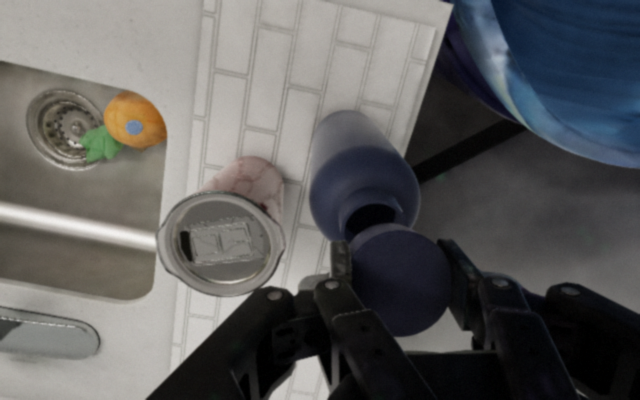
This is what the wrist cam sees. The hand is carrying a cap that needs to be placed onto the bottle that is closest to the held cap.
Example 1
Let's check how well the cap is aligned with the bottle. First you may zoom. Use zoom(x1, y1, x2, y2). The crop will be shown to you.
zoom(290, 130, 510, 350)
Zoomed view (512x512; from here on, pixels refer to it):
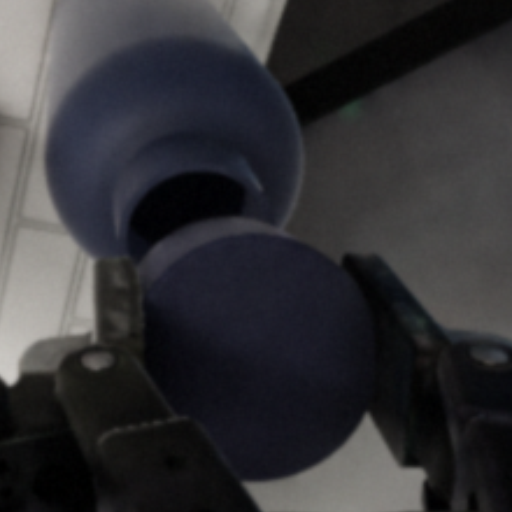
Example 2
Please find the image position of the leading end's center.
(226, 322)
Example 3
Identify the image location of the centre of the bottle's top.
(196, 236)
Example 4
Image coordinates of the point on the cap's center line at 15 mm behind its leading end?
(241, 341)
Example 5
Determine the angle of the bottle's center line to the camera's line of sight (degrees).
27°
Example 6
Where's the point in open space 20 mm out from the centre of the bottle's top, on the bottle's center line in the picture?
(209, 277)
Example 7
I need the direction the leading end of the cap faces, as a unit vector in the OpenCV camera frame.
[0.00, -0.05, 1.00]
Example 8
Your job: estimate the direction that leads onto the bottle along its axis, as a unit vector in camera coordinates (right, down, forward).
[-0.01, -0.36, 0.93]
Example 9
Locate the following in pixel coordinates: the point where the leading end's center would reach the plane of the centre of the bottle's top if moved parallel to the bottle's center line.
(201, 245)
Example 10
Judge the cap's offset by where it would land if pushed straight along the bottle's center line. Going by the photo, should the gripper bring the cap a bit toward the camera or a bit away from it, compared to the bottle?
A bit toward the camera, 2.8 mm.
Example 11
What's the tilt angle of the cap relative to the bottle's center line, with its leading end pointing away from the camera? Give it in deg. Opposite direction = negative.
17
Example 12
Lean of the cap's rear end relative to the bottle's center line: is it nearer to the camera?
yes
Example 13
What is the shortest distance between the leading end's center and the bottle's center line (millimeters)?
2.8 mm
